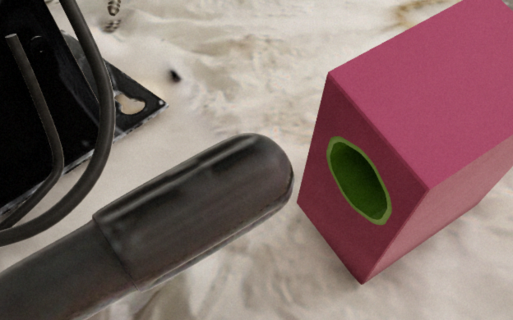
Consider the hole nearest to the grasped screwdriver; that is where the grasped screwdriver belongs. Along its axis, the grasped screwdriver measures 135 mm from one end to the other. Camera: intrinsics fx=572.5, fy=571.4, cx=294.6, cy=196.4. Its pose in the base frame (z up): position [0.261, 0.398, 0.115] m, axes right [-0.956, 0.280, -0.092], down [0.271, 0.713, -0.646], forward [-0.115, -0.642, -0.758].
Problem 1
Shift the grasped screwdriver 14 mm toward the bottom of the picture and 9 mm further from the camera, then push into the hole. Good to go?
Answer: Yes. It's already straight, so go ahead.
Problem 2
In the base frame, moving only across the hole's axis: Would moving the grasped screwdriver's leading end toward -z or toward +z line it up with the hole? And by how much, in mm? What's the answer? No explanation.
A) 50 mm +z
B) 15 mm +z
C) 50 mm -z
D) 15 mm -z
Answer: D
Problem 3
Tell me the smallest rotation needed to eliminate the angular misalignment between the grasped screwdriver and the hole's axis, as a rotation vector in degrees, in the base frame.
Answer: [0, -1, 0]
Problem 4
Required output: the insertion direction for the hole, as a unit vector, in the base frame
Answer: [-0.94, -0.33, 0.00]
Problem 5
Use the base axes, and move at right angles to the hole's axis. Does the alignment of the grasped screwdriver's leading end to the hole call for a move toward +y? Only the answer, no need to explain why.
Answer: Yes
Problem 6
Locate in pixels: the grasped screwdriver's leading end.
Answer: [282, 158]
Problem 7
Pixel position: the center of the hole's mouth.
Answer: [357, 181]
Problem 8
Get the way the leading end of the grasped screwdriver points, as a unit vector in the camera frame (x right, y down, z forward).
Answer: [0.81, -0.50, 0.30]
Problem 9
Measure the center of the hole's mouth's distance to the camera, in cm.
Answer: 14.7 cm
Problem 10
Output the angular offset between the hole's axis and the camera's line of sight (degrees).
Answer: 65 degrees
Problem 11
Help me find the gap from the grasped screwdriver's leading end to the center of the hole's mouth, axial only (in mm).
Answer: 17 mm
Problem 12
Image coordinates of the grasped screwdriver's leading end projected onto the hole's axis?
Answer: [302, 215]
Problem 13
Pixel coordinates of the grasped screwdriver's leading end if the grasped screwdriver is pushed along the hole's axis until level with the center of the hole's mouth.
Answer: [341, 124]
